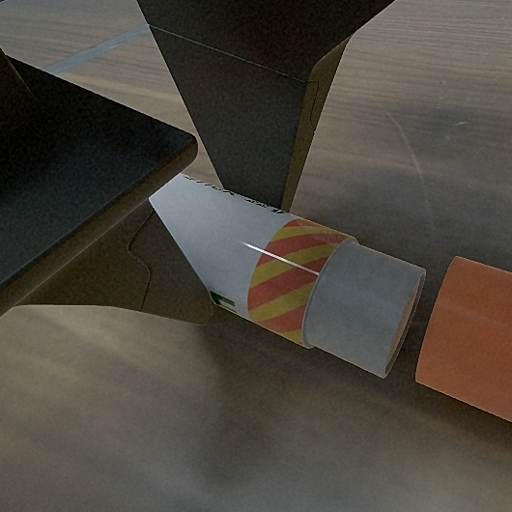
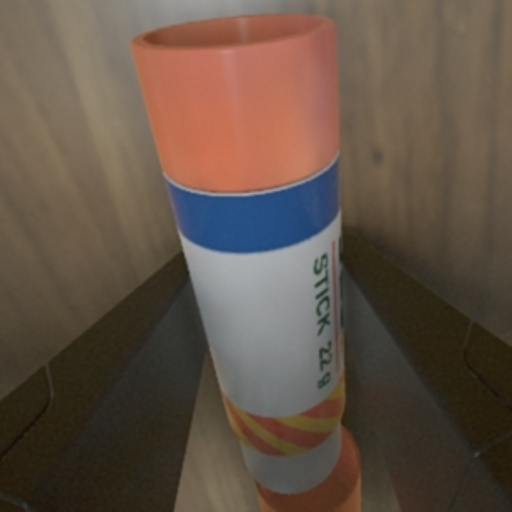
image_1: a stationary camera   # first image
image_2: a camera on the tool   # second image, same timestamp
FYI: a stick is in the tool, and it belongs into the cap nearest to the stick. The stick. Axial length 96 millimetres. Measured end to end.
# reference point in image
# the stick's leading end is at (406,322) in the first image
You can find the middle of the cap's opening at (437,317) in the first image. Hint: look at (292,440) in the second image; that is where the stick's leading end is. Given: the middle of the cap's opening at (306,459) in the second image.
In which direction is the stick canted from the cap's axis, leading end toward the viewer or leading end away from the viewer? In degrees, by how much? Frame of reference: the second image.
5 degrees away

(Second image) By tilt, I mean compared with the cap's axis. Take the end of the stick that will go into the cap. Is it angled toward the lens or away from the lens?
Away from the lens

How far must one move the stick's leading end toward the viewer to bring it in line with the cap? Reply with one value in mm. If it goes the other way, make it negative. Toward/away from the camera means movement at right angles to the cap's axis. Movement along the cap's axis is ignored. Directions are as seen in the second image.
1.6
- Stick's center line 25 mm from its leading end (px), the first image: (306,280)
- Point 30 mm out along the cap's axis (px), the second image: (297,375)
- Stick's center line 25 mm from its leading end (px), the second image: (283,376)
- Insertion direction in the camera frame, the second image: [0.07, 0.89, 0.45]
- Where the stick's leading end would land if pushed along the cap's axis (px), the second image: (294,455)
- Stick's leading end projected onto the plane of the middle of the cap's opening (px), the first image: (432,332)
